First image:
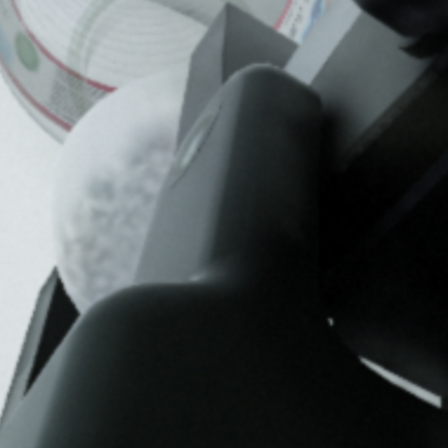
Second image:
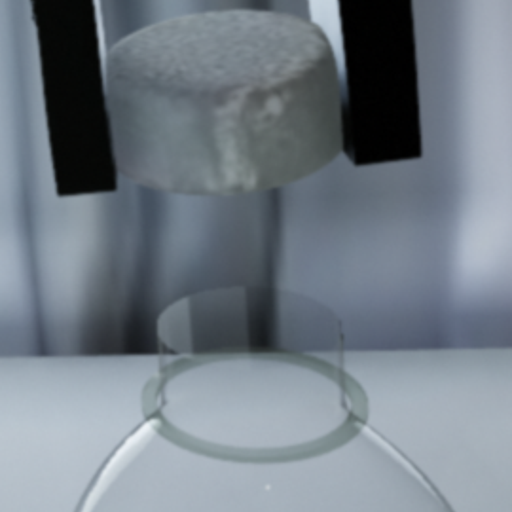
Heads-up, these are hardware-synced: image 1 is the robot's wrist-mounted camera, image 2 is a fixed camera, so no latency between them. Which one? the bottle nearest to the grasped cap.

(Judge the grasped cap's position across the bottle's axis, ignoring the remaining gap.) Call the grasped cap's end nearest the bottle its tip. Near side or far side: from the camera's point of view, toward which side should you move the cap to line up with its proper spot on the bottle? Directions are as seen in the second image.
Far side

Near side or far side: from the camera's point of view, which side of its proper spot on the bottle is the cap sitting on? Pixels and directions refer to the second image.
Near side

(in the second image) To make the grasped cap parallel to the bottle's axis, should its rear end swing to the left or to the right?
Right

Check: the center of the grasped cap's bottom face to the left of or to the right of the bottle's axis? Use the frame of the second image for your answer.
Left

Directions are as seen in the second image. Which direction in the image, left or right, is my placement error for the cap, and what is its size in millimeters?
Left, 1 mm

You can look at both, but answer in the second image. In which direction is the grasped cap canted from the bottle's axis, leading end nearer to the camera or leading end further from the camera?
Further

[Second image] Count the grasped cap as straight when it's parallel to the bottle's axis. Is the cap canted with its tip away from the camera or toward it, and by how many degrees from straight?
Tip away from the camera, 7°
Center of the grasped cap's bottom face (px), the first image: (187, 191)
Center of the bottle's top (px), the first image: (171, 93)
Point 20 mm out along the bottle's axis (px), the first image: (179, 153)
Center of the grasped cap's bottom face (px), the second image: (224, 139)
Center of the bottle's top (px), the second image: (247, 325)
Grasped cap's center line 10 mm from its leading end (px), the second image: (215, 64)
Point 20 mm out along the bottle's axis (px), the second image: (237, 177)
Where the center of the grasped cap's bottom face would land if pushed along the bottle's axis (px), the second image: (236, 330)
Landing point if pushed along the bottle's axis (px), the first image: (174, 107)

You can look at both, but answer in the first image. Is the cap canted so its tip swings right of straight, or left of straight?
Left

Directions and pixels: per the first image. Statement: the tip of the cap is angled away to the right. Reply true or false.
false
